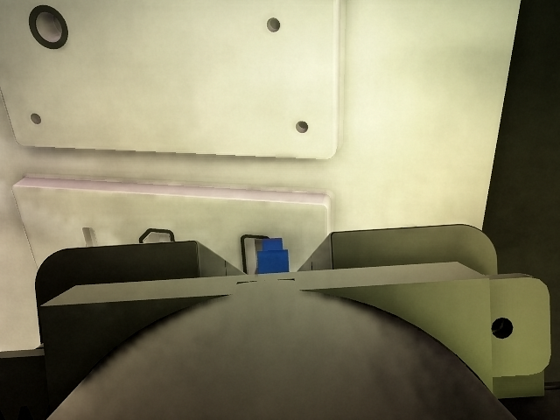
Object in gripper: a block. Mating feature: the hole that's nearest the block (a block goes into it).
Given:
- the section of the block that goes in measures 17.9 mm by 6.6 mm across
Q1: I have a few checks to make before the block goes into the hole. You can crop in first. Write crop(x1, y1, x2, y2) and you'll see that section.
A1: crop(200, 210, 310, 320)
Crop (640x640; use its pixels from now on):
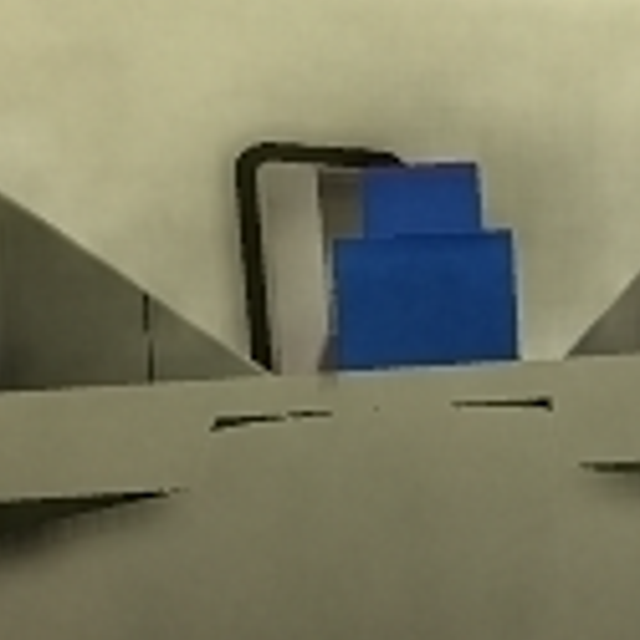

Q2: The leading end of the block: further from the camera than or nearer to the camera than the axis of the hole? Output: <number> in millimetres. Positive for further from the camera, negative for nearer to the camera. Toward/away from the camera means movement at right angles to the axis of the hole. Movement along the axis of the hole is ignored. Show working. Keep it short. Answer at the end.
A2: Leading end at [428, 295], hole at [335, 308]
Gap along the axis ≈ 4.7 mm
Pushed straight in, it lands at [444, 250]
Its miss has a component of 94.2 px nearer to the camera
Scale that way ≈ 13.39 px/mm
Offset = 94.2 / 13.39 = 7.0 mm
=> -7.0

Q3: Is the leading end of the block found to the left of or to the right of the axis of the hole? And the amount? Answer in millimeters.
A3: 4.8 mm right

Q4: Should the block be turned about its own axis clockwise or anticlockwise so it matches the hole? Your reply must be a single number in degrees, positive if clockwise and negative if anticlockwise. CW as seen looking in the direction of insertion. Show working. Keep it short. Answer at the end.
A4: Across its leading end, its midline runs from [371, 298] to [484, 291]
Matched to the hole, that would run from [371, 298] to [484, 292]
So it's rolled about 0°
=> 0

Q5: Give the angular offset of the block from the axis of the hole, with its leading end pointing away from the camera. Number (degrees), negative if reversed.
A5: 5

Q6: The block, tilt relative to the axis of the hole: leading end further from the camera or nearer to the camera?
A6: further

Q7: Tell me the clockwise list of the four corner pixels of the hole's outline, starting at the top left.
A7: [263, 167], [387, 177], [404, 443], [285, 432]

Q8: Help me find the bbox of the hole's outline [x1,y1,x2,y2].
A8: [263, 167, 404, 443]

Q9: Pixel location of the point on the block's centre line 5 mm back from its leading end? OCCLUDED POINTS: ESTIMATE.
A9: [430, 344]

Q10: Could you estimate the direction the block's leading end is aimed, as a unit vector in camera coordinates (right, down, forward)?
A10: [-0.04, -0.47, 0.88]
